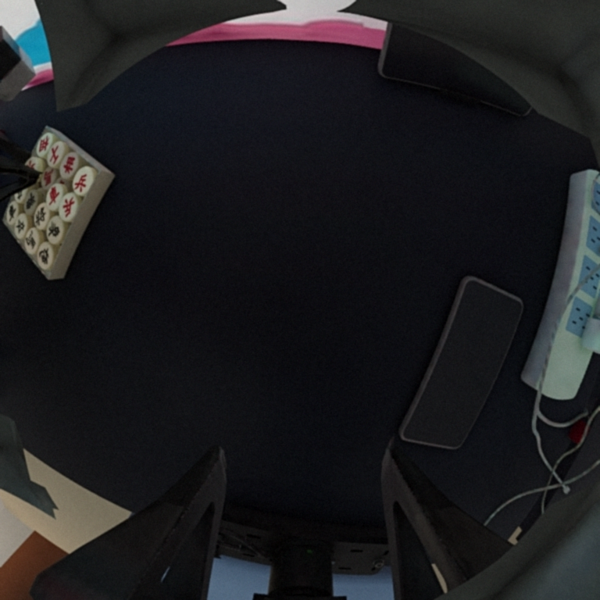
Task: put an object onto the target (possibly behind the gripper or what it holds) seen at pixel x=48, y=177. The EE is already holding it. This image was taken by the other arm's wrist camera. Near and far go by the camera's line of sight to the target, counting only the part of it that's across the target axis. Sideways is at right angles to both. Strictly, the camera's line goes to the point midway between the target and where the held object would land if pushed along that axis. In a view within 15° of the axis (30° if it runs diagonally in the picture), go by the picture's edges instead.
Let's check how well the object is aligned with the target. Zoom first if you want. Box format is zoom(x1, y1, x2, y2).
zoom(0, 120, 100, 220)
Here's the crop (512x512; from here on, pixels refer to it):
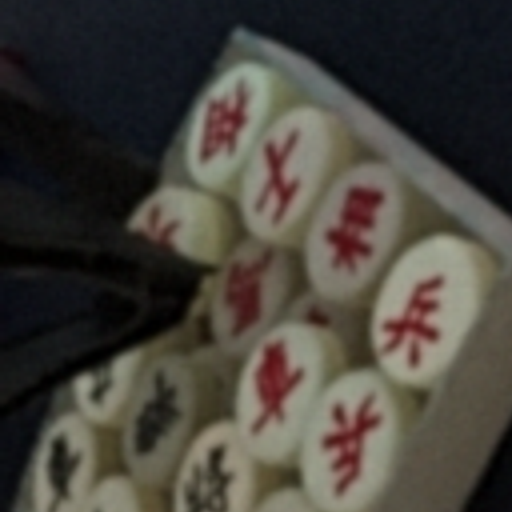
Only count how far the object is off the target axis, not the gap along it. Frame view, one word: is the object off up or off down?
up
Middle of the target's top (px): (247, 293)
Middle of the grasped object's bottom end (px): (181, 263)
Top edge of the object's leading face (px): (203, 196)
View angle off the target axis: 52.1°
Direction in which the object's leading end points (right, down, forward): [0.02, -0.14, 0.99]
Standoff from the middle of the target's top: 20.8 mm
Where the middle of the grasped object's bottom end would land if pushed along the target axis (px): (254, 282)
